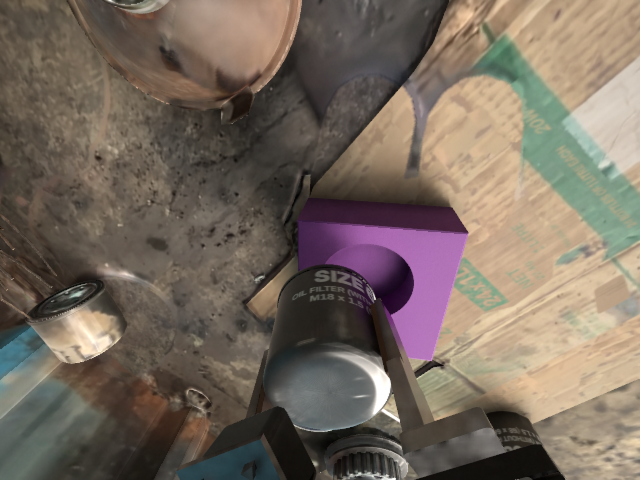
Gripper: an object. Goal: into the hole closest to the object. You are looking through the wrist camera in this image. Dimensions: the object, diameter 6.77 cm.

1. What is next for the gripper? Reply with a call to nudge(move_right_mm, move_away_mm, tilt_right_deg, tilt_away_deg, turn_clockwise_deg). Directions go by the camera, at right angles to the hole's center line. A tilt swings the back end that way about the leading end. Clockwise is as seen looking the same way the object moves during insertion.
nudge(26.4, -3.3, -8, 3, 0)
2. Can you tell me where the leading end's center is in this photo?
[326, 304]
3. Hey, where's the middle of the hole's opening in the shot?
[365, 284]
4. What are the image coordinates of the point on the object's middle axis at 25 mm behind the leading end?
[327, 330]
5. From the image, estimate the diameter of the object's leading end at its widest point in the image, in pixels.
97
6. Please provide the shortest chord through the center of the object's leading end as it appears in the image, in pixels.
78
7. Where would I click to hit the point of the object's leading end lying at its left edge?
[278, 303]
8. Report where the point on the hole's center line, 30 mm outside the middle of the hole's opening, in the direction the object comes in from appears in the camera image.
[365, 311]
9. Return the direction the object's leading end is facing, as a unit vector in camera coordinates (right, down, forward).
[0.01, -0.43, 0.90]
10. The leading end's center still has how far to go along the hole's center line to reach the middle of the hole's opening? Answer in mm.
24 mm
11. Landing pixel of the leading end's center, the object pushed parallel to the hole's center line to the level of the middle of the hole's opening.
[330, 284]
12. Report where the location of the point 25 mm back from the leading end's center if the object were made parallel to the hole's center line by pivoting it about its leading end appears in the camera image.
[321, 331]
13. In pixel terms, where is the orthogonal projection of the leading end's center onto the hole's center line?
[365, 305]
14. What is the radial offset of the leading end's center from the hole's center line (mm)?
27
